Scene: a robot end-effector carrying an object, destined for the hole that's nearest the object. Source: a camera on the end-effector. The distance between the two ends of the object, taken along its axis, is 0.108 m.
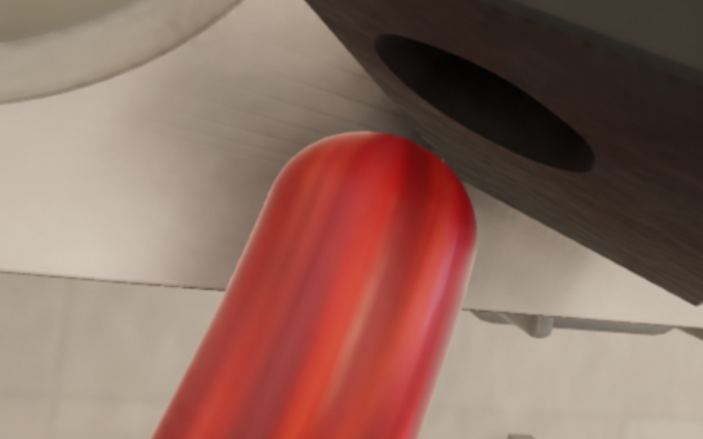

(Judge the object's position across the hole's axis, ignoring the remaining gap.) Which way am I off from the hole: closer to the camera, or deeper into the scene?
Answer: Deeper into the scene.

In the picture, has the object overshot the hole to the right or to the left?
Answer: It has overshot to the left.

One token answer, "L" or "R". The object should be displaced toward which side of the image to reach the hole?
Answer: R

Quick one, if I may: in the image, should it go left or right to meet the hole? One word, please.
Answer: right

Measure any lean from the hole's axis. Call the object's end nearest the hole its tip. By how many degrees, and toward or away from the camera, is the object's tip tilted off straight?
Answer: 10 degrees, away from the camera.

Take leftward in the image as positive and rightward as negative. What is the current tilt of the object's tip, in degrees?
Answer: 3°
